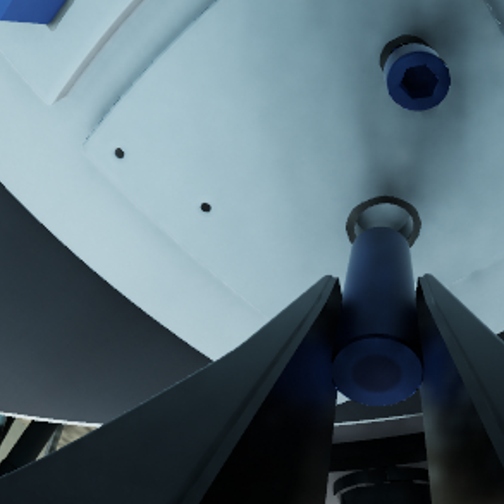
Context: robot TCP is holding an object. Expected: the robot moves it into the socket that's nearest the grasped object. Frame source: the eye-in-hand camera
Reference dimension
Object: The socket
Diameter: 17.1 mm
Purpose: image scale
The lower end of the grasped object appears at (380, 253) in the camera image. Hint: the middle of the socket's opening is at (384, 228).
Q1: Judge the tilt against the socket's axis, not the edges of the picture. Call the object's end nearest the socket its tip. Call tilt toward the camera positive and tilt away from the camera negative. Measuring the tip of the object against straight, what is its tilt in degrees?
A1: -16°
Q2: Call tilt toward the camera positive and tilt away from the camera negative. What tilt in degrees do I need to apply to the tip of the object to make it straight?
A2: +16°
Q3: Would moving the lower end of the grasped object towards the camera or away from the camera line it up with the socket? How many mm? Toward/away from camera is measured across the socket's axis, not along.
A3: 0.4 mm away
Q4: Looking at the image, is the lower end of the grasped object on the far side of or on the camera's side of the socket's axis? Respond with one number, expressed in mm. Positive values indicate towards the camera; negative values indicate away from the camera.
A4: 0.4
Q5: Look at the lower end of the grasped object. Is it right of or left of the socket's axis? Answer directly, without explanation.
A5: left
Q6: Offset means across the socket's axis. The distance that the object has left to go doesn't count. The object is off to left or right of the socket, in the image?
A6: Left
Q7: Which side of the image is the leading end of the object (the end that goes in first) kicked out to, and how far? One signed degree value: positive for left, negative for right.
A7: -3°
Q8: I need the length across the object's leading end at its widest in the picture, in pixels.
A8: 60
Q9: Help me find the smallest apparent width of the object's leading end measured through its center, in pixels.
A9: 54
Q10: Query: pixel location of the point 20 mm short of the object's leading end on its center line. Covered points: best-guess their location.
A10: (379, 289)
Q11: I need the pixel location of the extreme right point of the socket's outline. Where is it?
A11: (413, 224)
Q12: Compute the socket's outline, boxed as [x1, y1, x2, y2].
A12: [354, 203, 413, 250]
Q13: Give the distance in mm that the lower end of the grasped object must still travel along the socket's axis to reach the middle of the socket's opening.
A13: 11.9 mm
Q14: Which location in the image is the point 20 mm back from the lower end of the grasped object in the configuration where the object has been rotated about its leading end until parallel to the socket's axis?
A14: (386, 308)
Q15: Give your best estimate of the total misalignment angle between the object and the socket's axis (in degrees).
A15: 16
